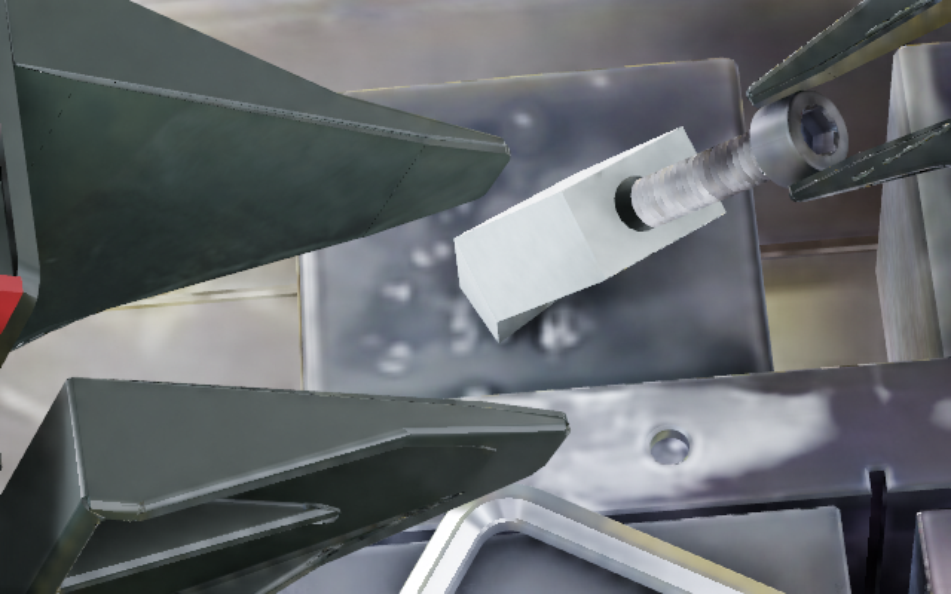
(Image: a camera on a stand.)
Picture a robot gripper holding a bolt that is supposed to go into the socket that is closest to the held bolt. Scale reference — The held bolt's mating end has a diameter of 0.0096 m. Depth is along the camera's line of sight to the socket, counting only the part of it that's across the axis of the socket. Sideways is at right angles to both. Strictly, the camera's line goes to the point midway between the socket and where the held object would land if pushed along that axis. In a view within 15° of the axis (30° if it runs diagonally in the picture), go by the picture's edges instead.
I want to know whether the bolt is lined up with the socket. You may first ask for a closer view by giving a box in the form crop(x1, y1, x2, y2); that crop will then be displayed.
crop(590, 110, 840, 360)
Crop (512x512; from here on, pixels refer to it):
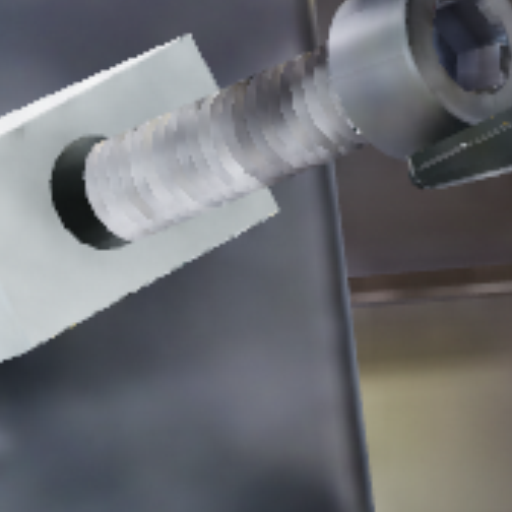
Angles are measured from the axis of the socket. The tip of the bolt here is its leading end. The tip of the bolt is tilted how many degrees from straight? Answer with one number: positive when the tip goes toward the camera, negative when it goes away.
+14°
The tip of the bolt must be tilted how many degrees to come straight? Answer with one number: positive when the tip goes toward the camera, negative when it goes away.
-14°
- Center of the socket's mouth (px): (101, 192)
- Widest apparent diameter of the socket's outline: 118 px
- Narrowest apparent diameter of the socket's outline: 98 px
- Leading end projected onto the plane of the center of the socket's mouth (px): (103, 197)
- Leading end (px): (116, 192)
